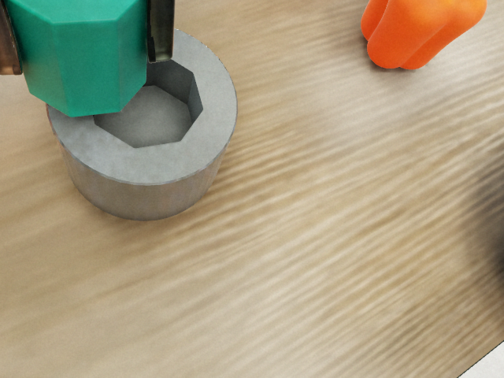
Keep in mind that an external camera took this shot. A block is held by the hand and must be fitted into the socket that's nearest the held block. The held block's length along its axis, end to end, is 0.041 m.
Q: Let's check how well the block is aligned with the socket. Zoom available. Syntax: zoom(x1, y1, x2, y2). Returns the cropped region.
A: zoom(0, 0, 310, 310)
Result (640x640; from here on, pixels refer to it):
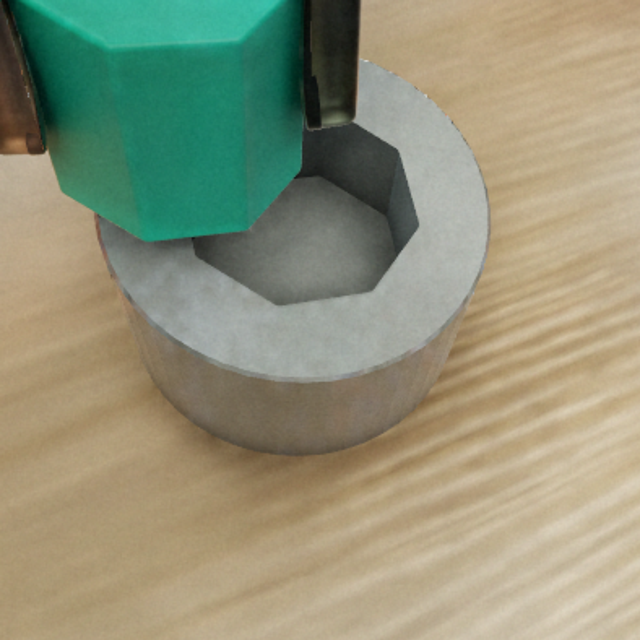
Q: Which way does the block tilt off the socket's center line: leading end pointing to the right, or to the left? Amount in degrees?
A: Left, 1.2°
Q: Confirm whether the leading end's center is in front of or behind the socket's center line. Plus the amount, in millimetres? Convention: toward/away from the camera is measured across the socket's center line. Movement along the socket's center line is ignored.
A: Behind, 7.8 mm
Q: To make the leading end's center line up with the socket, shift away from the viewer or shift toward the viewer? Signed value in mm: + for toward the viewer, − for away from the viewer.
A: +7.8
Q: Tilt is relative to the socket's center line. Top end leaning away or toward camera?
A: away
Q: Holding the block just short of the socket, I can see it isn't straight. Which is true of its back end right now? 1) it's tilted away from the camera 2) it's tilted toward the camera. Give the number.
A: 1
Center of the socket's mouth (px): [302, 200]
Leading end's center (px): [178, 144]
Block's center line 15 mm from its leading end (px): [169, 78]
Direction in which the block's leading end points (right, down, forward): [-0.23, 0.42, 0.88]
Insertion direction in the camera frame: [-0.23, 0.35, 0.91]
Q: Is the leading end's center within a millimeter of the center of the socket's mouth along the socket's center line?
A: No
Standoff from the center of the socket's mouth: 5.1 mm
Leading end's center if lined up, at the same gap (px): [302, 184]
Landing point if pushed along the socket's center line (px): [181, 162]
